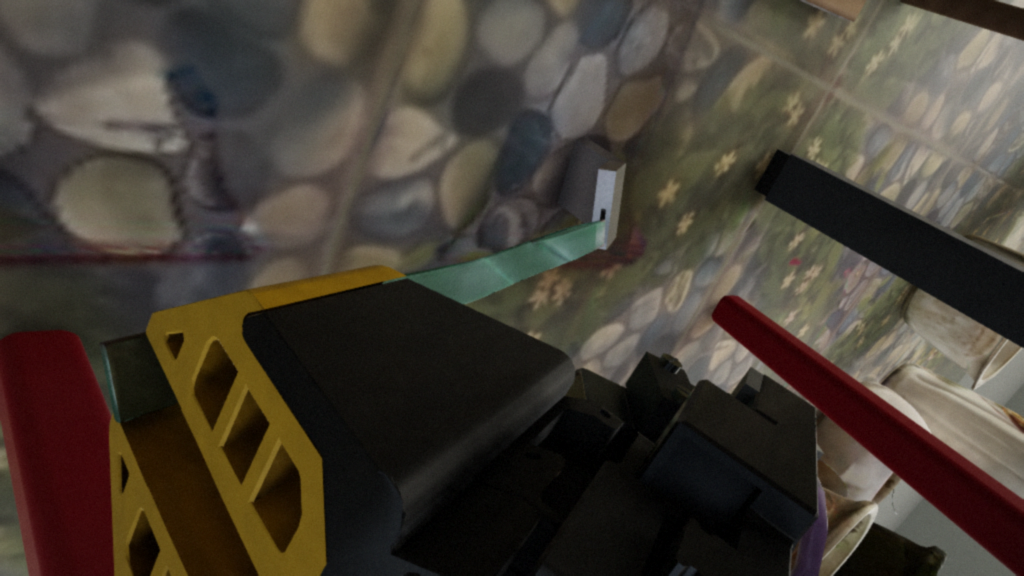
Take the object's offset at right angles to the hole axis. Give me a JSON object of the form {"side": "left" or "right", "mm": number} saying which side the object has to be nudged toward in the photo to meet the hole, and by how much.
{"side": "left", "mm": 2}

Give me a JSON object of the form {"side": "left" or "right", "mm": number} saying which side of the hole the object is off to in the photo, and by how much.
{"side": "right", "mm": 2}

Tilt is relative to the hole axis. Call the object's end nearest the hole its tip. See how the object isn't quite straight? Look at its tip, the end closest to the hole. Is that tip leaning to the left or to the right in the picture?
Right

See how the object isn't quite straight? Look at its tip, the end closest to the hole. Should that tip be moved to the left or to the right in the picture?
Left

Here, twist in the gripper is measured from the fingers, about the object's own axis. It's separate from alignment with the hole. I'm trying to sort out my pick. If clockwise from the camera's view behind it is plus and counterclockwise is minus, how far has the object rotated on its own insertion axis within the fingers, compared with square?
-27°

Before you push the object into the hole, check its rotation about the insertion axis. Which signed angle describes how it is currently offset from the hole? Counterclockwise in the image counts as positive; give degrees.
+6°

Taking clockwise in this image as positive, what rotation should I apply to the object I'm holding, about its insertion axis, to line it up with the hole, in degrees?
+6°

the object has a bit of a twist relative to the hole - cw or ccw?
ccw

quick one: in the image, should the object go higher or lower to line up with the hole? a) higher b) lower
a

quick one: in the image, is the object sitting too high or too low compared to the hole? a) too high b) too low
b

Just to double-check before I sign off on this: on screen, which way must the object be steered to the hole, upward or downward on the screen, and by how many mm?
Upward, 4 mm

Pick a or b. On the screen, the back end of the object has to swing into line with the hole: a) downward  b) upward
a
